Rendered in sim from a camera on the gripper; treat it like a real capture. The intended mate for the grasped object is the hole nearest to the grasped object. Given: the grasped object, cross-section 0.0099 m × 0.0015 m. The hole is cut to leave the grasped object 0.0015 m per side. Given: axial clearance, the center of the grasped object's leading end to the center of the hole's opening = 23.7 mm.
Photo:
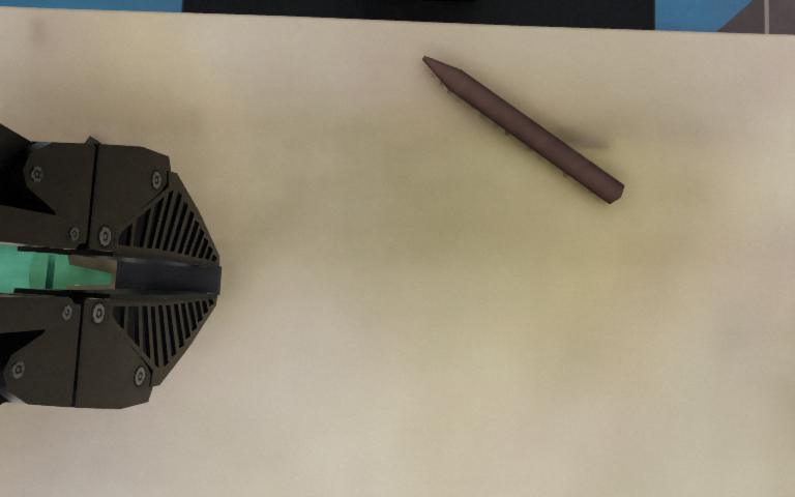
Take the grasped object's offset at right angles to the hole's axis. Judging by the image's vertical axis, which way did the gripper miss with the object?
Up

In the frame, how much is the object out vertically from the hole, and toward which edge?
0.7 mm, toward the top edge

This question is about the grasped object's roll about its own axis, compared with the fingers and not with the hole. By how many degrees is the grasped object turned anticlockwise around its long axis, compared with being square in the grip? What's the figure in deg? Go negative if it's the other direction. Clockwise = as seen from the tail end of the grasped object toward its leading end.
1

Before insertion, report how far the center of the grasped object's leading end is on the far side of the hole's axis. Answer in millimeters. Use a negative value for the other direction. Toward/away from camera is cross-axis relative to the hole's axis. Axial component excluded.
-0.5

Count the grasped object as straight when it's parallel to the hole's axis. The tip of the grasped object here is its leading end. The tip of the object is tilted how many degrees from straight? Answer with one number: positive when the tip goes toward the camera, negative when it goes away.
-6°

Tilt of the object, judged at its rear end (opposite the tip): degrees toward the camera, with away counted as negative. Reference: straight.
6°

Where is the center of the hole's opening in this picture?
(50, 273)

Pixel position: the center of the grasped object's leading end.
(116, 274)

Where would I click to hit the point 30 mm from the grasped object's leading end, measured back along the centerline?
(198, 279)

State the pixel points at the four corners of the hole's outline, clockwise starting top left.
(48, 254), (55, 255), (52, 291), (44, 291)

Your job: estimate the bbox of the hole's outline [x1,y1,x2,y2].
[44, 254, 55, 291]

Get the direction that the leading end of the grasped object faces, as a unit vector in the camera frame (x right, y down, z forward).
[-0.99, -0.05, 0.11]

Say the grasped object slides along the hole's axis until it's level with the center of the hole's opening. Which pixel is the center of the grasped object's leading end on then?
(49, 271)

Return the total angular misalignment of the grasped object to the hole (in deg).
6 degrees
